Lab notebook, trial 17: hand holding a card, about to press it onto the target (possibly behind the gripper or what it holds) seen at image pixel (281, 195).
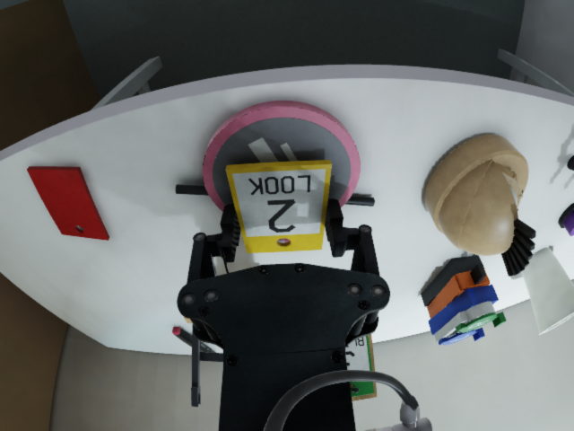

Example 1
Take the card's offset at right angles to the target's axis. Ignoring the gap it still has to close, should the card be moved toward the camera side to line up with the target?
Yes
